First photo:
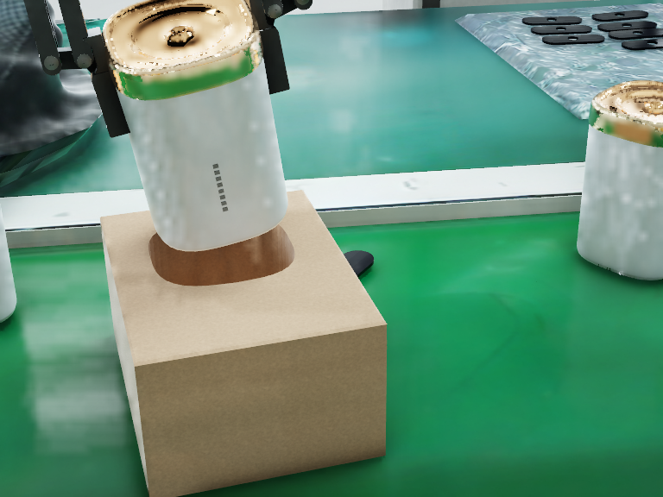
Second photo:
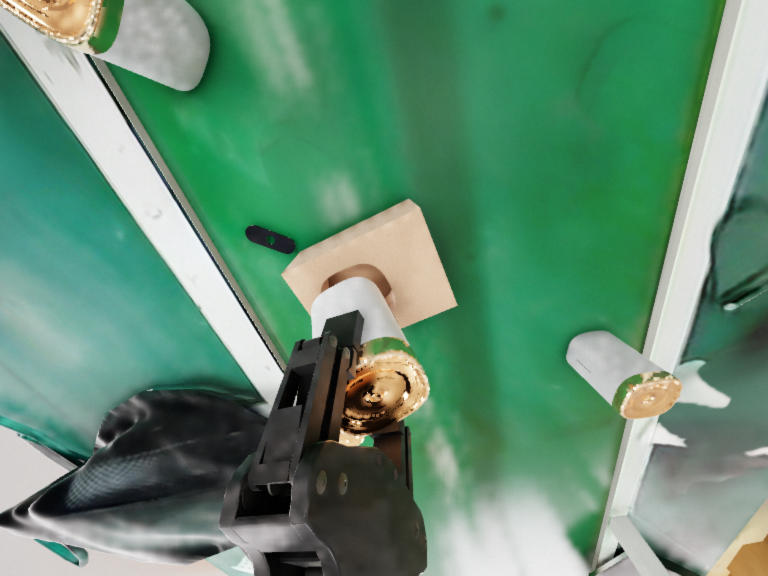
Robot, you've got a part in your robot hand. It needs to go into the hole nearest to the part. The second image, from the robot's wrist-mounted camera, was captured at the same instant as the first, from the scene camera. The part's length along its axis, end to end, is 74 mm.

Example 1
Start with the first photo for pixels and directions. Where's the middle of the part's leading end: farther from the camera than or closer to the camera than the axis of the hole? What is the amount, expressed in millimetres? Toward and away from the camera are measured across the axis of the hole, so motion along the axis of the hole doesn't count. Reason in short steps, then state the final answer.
The first photo: leading end at (218, 206), hole at (221, 248)
The second photo: leading end at (351, 310), hole at (358, 298)
Let g be the gap along the axis, d the offset away from the first photo's camera, and s the offset to the right in the first photo
s ≈ 0.3 mm
In the first photo it looks 15.5 mm out along the axis: 0.88 g + 0.47 d = 15.5
In the second photo it looks -4.6 mm across the axis (right is positive): -0.92 d - 0.39 s = -4.6
Solving: g = 15.0 mm, d = 4.9 mm
Answer: Farther, 4.9 mm
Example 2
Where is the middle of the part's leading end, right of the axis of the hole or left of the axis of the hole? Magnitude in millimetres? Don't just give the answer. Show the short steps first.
Leading end at (218, 206), hole at (221, 248)
Gap along the axis ≈ 15.0 mm
Pushed straight in, it lands at (221, 242)
Its miss has a component of 0.8 px right
Scale that way ≈ 2.72 px/mm
Offset = 0.8 / 2.72 = 0.3 mm
Answer: Right, 0.3 mm
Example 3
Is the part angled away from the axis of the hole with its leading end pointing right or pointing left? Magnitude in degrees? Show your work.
Leading end at (218, 206)
50 mm back along its center line: (192, 90)
If it were straight, that would be at (209, 75)
The difference has a component of 18.0 px left
At about 2.96 px/mm, that's 18.0 / 2.96 = 6.1 mm
Its tail end leans asin(6.1 / 50) = 7° that way, so its leading end points right
Answer: Right, 7°
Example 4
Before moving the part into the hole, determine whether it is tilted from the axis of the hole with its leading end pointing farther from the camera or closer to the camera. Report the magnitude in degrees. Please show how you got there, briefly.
If it were straight, the part would be seen about 64° from end-on
It's seen about 53° from end-on
Its tail end leans 64 - 53 = 11° closer to the camera, so its leading end points farther from the camera
Answer: Farther, 11°
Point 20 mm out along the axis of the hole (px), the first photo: (217, 199)
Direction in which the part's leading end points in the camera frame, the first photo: [0.11, 0.75, 0.65]
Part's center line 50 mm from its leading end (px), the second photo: (366, 361)
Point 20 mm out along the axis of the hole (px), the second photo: (357, 312)
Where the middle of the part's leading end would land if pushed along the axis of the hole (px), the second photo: (352, 300)
